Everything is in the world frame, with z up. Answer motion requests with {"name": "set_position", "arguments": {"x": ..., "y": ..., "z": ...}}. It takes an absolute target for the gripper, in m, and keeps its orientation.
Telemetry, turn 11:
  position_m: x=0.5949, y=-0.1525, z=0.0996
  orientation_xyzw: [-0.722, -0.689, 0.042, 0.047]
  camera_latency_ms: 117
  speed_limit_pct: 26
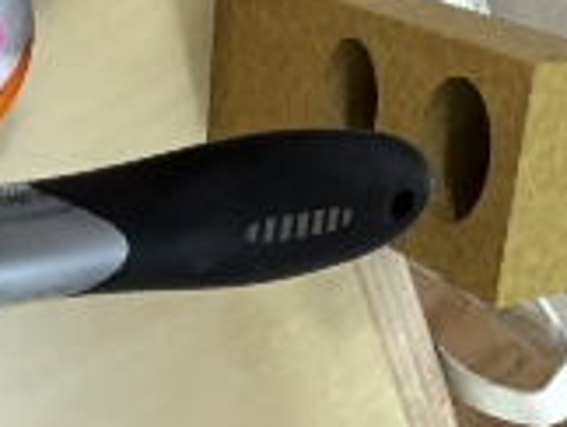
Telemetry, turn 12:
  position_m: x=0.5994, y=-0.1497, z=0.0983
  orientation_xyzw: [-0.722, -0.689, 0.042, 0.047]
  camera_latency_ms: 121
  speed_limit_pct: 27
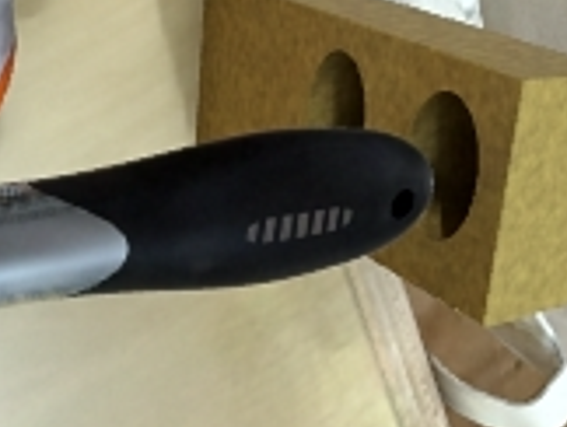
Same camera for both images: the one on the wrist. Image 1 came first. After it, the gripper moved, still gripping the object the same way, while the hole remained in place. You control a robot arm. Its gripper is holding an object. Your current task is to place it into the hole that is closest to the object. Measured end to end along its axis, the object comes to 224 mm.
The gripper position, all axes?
x=0.5994, y=-0.1497, z=0.0983
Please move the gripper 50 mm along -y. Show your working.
Now at x=0.5994, y=-0.1497, z=0.0983
Move by x=0.0000, y=-0.0500, z=0.0000
x: 0.5994 + 0.0000 = 0.5994
y: -0.1497 - 0.0500 = -0.1997
z: 0.0983 + 0.0000 = 0.0983
Answer: {"name": "set_position", "arguments": {"x": 0.5994, "y": -0.1997, "z": 0.0983}}
